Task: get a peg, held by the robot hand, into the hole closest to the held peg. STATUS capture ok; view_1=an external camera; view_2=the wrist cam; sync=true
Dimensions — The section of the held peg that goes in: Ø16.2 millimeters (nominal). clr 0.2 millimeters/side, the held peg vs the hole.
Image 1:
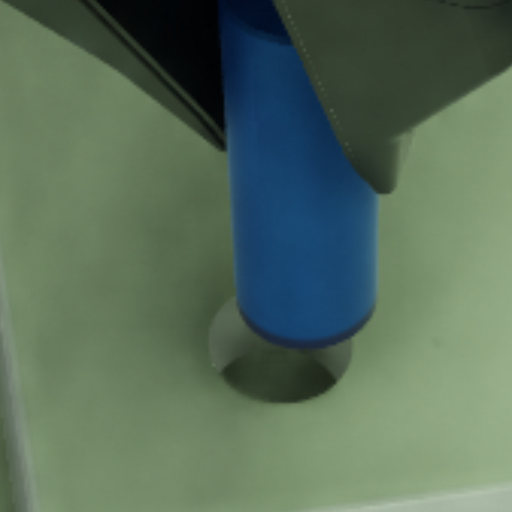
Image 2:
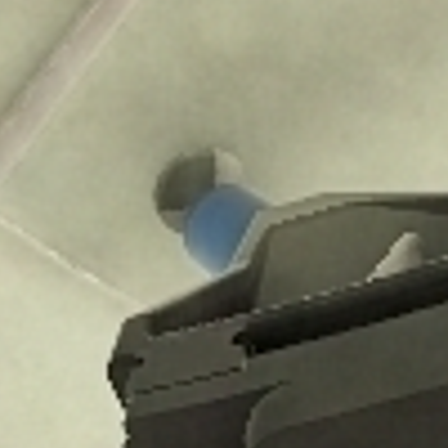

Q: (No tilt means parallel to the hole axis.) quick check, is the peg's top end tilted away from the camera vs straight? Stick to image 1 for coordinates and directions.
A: yes

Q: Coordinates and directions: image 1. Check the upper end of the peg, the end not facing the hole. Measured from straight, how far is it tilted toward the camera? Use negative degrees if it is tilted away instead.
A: -2°

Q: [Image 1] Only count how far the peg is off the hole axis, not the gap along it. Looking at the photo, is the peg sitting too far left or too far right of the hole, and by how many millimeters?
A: Too far right, 3 mm

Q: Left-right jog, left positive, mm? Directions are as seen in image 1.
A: 3 mm

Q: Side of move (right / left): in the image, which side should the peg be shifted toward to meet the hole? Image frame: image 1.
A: Left

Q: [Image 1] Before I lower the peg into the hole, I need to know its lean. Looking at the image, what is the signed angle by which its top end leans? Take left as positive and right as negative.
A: 4°

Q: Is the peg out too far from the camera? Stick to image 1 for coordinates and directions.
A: No
